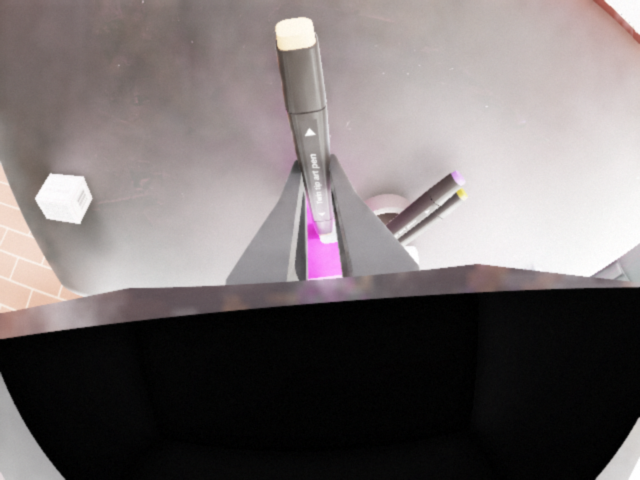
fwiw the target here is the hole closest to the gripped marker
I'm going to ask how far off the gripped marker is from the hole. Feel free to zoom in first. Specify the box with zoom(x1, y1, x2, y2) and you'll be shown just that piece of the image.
zoom(280, 150, 380, 250)
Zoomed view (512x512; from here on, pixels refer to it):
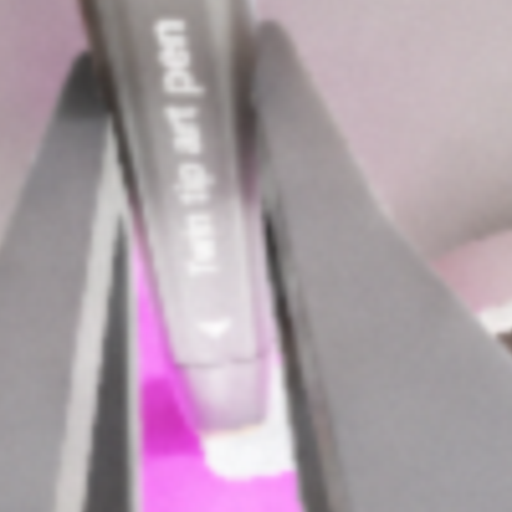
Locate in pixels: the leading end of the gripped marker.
[227, 404]
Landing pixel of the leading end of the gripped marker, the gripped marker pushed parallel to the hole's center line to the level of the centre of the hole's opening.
[230, 414]
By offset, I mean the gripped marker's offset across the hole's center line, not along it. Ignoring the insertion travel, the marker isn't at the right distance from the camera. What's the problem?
It's too far from the camera.
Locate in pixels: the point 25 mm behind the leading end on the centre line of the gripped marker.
[216, 327]
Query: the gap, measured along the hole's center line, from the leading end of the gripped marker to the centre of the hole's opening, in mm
2
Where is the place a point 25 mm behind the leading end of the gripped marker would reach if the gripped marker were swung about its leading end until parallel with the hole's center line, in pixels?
[194, 288]
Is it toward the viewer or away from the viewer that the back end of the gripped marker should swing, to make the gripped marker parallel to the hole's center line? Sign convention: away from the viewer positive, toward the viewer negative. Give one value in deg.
+15
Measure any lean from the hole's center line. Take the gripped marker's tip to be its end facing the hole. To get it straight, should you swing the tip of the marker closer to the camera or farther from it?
closer
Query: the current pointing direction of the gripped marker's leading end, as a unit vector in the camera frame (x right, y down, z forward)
[0.07, 0.34, 0.94]
